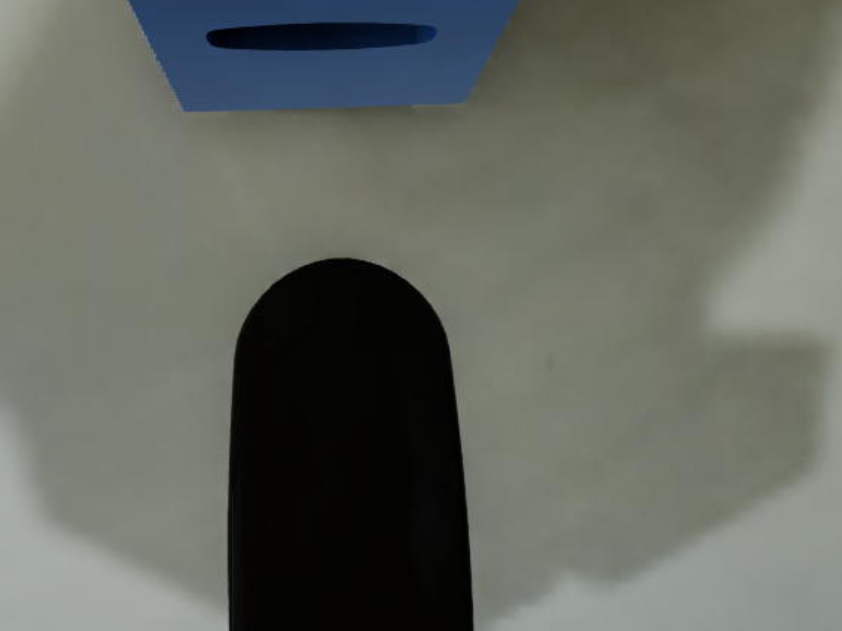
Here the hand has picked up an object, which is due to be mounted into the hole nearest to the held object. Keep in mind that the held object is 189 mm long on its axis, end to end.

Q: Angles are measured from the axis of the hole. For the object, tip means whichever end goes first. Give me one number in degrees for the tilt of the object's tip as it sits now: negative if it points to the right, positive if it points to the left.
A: -3°
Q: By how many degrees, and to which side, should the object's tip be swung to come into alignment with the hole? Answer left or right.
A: 3 degrees, left
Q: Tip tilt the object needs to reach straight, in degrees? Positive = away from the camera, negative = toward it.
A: -21°
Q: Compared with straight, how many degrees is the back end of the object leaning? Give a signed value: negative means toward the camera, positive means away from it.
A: -21°
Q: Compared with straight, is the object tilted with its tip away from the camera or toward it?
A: It's tilted with its tip away from the camera.
